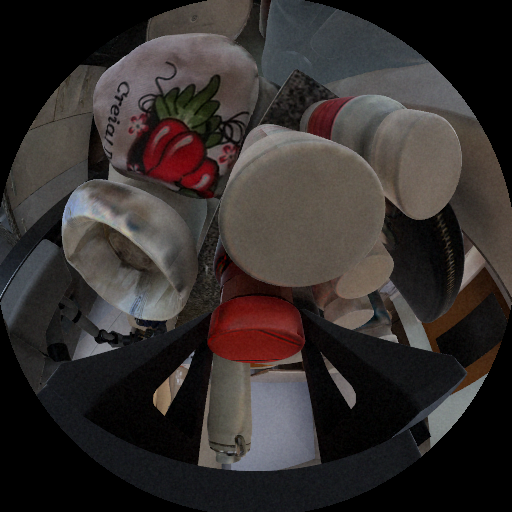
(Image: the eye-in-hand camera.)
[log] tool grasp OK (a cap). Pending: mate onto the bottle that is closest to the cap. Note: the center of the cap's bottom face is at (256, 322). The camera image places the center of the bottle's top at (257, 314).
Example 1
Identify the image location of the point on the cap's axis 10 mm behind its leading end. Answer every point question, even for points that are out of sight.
(256, 339)
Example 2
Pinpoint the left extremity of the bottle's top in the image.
(219, 314)
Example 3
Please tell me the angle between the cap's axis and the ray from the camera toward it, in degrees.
60
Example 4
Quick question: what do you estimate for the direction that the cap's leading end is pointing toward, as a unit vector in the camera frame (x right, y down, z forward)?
[-0.01, -0.63, 0.78]
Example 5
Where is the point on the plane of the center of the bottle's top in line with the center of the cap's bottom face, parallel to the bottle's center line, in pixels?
(255, 314)
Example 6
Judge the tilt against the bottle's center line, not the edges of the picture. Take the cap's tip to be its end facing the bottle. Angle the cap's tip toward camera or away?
toward
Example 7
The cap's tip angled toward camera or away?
away
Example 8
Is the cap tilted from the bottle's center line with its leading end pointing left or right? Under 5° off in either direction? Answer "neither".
neither
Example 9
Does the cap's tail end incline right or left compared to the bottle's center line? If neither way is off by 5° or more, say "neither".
neither
